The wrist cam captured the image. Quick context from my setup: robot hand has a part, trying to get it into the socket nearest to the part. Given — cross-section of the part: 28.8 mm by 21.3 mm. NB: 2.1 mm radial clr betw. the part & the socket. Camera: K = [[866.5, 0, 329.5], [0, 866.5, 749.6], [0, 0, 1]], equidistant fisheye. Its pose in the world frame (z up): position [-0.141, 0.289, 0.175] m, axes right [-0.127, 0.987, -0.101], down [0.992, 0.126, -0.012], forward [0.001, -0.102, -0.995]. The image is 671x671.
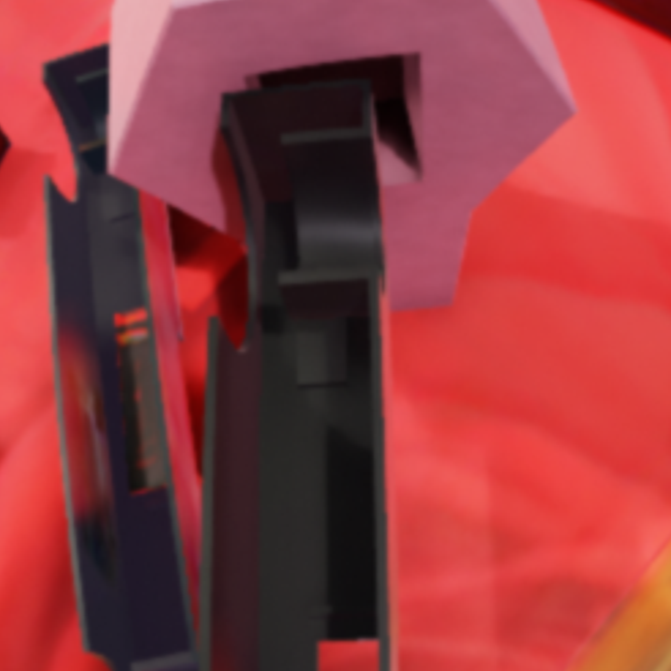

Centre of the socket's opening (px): [342, 131]
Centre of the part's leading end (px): [309, 144]
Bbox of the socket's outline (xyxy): [243, 52, 423, 200]
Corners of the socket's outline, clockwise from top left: [243, 75], [420, 52], [423, 181], [278, 200]
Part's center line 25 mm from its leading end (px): [309, 268]
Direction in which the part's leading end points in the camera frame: [-0.01, -1.00, 0.03]
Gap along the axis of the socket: 2.7 mm
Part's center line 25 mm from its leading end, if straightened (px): [326, 268]
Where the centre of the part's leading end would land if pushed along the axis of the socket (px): [307, 133]
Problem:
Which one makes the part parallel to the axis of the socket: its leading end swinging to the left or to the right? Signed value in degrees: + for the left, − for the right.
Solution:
6
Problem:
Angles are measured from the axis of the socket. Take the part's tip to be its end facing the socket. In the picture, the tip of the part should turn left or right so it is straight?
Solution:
left
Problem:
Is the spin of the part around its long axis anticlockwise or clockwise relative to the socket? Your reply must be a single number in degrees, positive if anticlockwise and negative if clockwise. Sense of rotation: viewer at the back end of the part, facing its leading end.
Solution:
1
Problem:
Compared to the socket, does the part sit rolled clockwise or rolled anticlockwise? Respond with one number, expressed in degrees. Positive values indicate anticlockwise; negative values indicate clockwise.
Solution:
1
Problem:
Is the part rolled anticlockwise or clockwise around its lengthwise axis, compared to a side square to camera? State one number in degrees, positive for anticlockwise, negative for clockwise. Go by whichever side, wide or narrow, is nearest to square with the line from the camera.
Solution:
8
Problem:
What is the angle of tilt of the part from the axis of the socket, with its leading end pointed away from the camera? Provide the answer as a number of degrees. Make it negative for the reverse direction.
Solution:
1
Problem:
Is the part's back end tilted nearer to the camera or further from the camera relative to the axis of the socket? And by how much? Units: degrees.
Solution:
1 deg nearer
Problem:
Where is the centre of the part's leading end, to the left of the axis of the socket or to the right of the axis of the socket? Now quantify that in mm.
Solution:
5.4 mm left
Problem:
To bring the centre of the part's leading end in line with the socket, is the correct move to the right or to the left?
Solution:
Right
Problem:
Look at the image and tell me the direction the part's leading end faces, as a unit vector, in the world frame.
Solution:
[-0.99, -0.14, -0.02]
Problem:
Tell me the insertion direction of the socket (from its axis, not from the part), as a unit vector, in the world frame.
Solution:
[-0.97, -0.24, 0.00]
